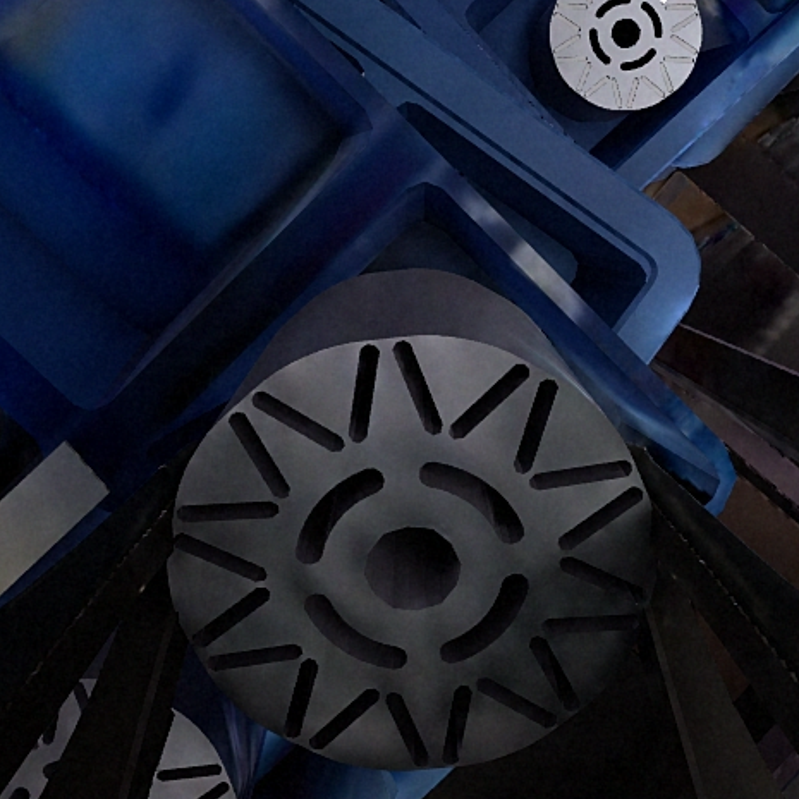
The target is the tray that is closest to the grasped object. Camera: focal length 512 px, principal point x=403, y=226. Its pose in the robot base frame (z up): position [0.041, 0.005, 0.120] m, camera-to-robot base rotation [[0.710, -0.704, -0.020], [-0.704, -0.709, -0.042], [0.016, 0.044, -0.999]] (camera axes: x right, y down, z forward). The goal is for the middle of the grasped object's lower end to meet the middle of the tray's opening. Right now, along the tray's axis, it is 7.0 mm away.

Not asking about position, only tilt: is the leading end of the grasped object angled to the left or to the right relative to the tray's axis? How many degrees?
1.4° right
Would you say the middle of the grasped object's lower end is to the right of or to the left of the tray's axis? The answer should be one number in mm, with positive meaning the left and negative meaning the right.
5
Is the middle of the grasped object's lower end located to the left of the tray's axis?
Yes
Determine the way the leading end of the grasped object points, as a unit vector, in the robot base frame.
[0.09, 0.07, -0.99]
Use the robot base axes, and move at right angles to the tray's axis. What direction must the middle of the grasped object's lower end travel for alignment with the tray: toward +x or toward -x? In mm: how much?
6 mm -x
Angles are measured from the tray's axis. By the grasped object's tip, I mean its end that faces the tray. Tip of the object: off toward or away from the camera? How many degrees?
Toward, 6.1°
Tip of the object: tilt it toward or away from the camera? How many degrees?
Away, 6.1°
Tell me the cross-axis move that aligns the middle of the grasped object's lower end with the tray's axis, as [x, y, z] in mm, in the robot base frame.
[-5.6, -14.8, 0.0]
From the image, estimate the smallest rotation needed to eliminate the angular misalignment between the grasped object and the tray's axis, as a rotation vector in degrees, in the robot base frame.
[-4, 5, 0]
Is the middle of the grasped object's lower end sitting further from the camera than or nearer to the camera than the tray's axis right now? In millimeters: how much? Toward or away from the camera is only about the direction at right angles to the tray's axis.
15 mm nearer
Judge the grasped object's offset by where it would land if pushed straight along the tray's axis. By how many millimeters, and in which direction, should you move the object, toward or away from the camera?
15 mm away from the camera
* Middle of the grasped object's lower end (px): x=409, y=426
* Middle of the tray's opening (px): x=434, y=471
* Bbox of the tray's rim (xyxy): [131, 169, 731, 757]
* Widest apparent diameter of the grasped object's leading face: 324 px
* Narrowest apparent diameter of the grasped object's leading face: 297 px
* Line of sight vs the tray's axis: 28.3°
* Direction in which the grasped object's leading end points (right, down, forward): [0.00, -0.15, 0.99]
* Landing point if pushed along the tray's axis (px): x=408, y=413
